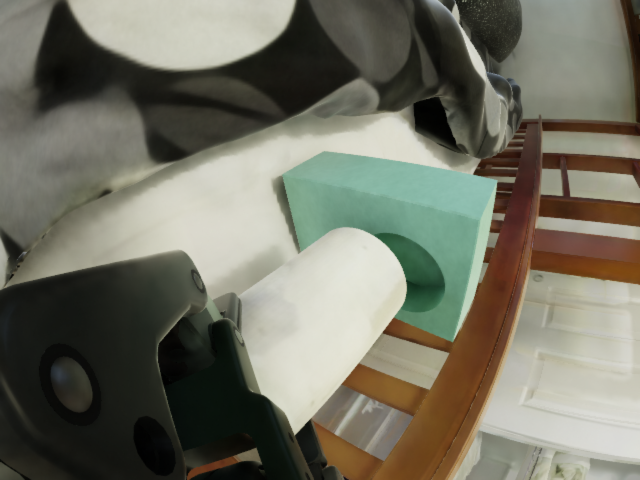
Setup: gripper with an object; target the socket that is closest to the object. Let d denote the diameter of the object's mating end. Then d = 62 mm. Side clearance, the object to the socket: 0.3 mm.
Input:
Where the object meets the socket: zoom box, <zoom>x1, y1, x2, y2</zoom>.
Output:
<zoom>220, 170, 510, 460</zoom>
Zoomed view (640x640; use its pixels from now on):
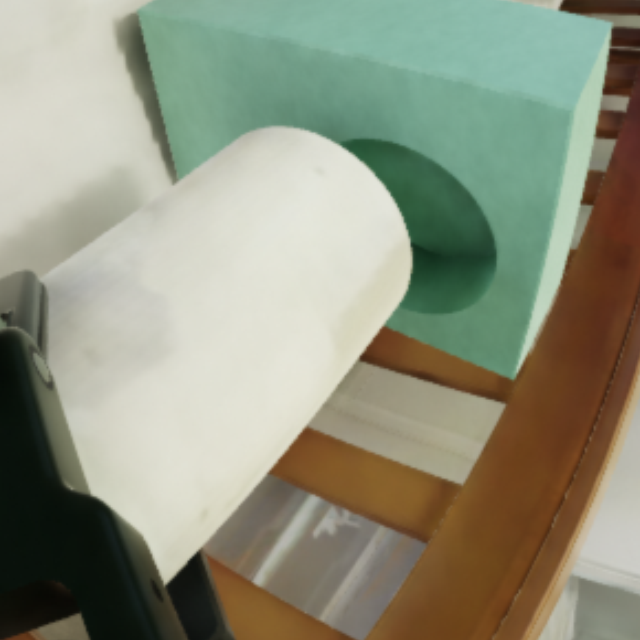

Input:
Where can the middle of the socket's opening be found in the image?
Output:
[395, 233]

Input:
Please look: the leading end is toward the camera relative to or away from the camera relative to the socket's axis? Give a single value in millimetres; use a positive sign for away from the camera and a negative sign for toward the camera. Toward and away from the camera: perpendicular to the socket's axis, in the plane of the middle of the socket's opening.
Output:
-1.5

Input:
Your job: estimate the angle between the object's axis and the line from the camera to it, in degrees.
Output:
47 degrees

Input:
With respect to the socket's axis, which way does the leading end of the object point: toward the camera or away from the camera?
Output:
Away

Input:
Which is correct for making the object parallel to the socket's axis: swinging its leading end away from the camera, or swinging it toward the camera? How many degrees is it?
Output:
Toward, 7 degrees

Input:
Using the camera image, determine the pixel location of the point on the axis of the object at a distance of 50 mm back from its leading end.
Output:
[185, 347]

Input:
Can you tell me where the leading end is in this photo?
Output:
[307, 232]

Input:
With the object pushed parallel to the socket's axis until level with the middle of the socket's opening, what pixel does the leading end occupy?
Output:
[347, 188]

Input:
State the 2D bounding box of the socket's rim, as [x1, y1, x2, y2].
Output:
[305, 138, 496, 314]

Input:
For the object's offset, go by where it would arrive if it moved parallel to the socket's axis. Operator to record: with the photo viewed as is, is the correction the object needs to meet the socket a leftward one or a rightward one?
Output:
Rightward

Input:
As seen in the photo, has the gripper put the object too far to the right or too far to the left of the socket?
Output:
It has put it too far to the left.

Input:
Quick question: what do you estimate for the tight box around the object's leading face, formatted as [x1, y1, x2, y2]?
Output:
[216, 125, 412, 325]

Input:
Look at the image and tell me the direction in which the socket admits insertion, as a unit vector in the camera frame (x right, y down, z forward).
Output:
[0.63, -0.53, 0.57]

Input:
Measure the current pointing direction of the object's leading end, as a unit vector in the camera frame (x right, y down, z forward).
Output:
[0.61, -0.43, 0.66]

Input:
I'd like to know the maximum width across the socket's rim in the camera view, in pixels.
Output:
215 px

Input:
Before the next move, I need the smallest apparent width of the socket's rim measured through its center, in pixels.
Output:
144 px

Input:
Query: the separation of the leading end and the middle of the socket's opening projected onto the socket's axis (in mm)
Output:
21.1 mm

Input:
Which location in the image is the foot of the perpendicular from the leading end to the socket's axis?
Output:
[358, 281]

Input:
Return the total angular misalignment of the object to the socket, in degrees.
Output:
8 degrees
